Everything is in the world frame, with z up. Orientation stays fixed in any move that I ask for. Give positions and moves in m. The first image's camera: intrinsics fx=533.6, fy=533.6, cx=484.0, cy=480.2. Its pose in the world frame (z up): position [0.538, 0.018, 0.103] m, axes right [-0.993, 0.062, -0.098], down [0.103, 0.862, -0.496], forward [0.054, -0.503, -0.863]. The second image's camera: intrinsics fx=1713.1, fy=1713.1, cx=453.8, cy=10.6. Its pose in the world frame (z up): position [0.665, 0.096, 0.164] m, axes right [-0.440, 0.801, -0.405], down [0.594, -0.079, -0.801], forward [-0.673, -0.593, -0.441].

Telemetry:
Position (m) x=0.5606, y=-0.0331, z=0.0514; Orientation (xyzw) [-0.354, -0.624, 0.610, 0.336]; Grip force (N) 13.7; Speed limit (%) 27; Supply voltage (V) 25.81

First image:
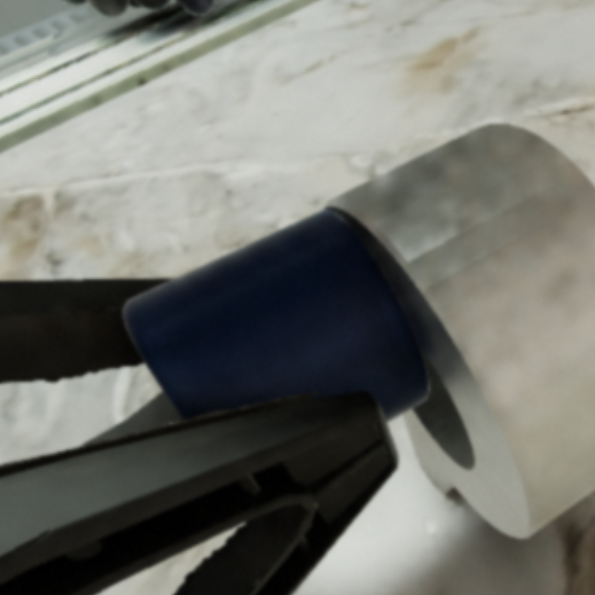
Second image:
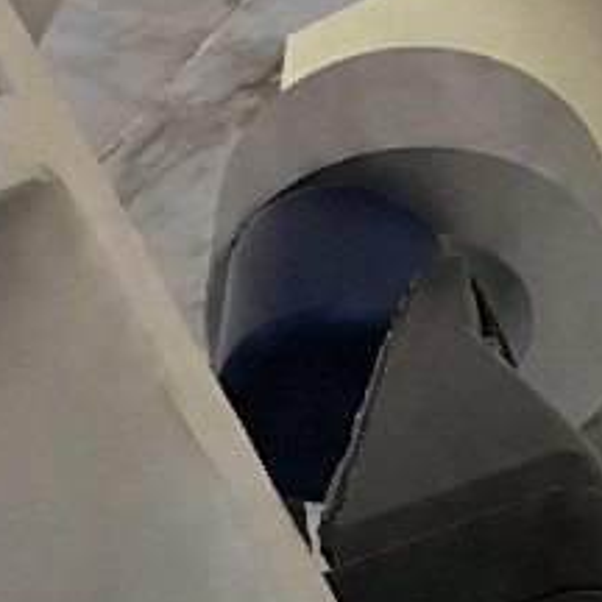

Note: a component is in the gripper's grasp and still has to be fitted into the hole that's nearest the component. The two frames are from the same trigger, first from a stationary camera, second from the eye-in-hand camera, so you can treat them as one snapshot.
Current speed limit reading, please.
27%

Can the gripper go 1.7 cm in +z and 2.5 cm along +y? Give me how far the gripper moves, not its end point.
x=0.0000, y=0.0250, z=0.0170
